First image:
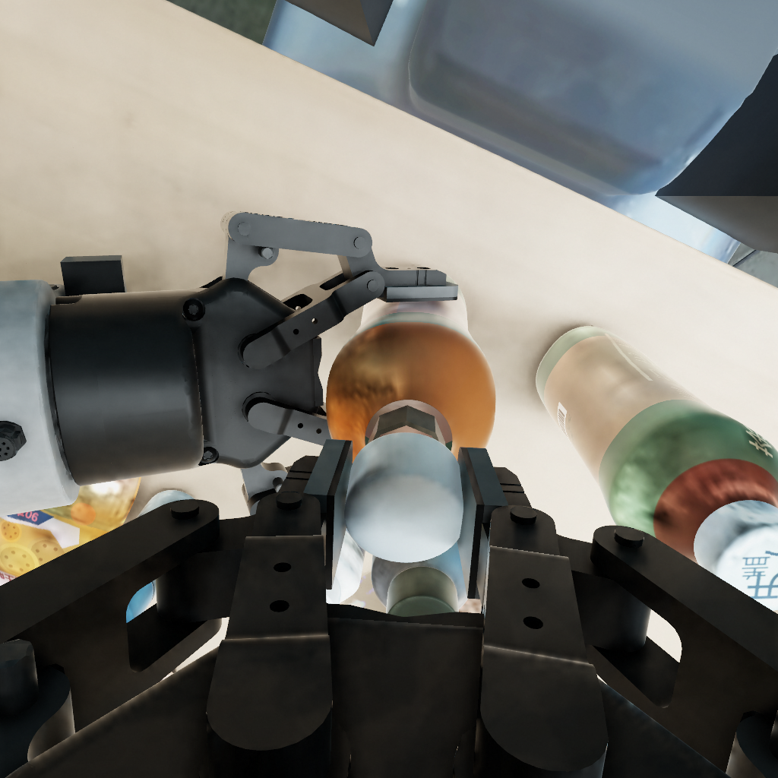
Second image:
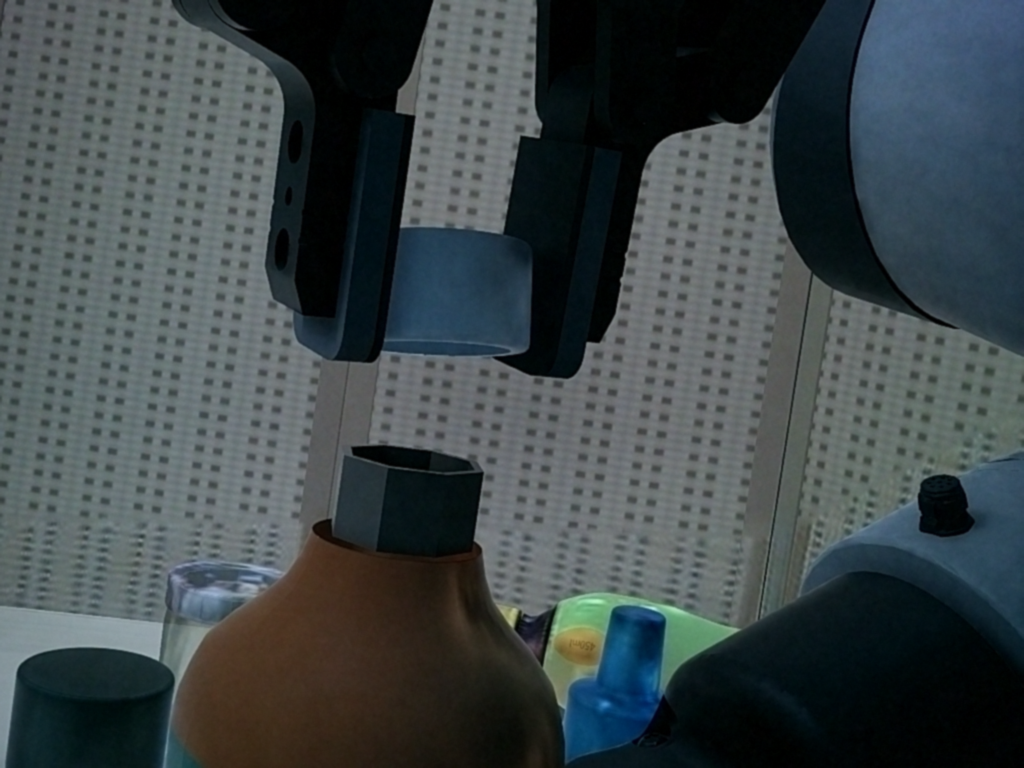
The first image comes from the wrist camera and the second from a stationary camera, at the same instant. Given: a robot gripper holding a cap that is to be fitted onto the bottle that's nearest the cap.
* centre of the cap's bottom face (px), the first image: (405, 476)
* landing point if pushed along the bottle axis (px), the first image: (407, 448)
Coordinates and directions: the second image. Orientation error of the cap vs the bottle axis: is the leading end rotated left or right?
right
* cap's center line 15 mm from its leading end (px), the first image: (404, 515)
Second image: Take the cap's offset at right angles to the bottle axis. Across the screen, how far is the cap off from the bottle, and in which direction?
1.4 mm to the right
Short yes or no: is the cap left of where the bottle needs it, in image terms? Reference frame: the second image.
No
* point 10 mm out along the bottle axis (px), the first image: (405, 473)
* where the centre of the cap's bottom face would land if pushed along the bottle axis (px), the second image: (420, 462)
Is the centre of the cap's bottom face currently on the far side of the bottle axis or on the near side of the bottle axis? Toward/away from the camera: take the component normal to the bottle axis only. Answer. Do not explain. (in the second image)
near side
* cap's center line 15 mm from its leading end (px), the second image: (440, 255)
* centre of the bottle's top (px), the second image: (412, 457)
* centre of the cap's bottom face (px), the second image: (436, 348)
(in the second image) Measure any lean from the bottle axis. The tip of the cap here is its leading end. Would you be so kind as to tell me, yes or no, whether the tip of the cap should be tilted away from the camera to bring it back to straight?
Yes
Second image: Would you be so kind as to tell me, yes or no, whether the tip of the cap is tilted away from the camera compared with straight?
No
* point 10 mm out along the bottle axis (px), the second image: (421, 397)
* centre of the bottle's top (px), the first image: (405, 458)
